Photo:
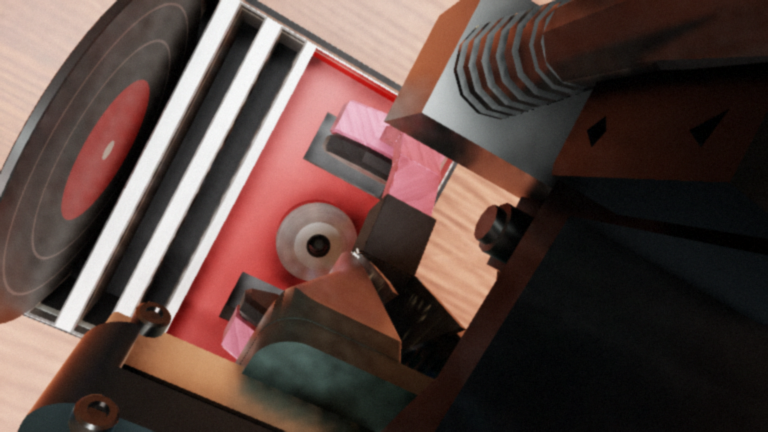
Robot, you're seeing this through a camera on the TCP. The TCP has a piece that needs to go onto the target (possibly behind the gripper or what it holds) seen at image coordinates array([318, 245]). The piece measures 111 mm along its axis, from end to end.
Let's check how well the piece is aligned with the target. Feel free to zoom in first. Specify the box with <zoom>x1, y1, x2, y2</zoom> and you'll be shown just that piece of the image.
<zoom>150, 10, 540, 400</zoom>
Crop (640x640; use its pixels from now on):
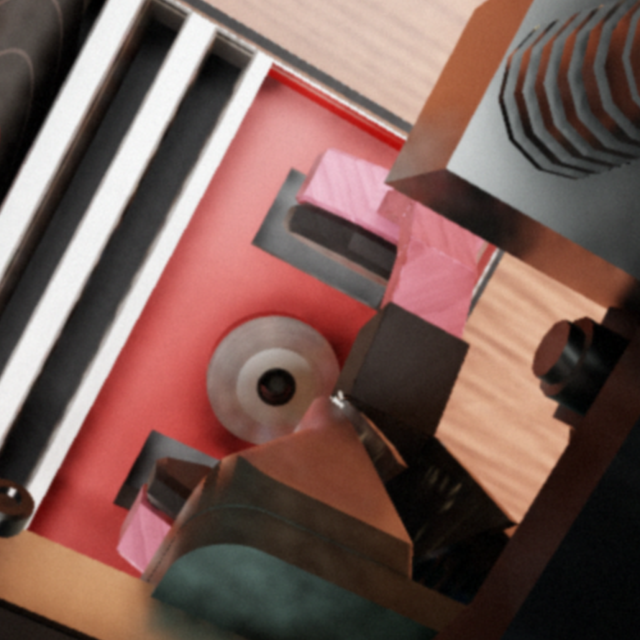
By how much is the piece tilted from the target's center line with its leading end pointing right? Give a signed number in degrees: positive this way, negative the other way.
0
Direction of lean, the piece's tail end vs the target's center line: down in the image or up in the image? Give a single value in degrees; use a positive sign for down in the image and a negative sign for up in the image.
-4
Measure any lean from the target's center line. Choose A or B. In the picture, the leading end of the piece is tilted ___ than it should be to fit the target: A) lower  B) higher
A
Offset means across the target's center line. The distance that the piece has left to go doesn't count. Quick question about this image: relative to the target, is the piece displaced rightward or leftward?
It's displaced rightward.
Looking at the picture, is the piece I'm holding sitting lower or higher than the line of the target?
higher
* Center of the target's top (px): [276, 387]
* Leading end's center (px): [291, 372]
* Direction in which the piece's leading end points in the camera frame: [-0.20, -0.10, 0.97]
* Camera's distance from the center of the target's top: 27.9 cm
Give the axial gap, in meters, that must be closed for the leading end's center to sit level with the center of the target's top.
Unclear from nearly end-on: roughly 0.0000 to 0.0200 m. A side view would settle it.
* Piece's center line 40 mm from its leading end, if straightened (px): [309, 409]
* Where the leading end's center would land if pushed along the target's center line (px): [287, 366]
